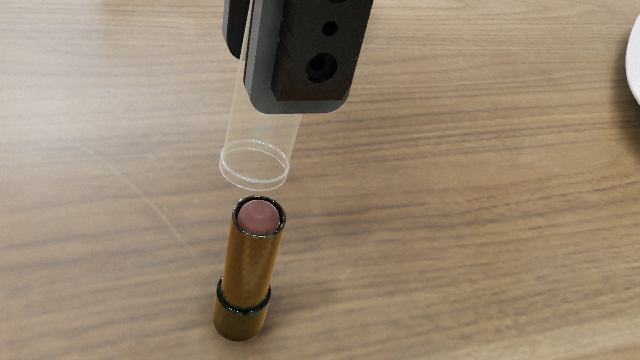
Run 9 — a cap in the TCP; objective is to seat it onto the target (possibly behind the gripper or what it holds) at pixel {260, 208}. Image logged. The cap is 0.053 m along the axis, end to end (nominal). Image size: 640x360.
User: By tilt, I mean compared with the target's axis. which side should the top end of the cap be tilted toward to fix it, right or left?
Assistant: left
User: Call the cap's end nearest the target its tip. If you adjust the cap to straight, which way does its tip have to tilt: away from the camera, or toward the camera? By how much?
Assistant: Away from the camera, 9 degrees
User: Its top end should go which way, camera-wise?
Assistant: Toward the camera.
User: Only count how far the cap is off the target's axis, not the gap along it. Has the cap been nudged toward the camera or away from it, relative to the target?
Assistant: Away from it
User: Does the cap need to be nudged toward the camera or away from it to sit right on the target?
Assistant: Toward it
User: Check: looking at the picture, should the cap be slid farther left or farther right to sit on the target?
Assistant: Farther right
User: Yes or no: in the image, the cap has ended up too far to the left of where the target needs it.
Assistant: Yes
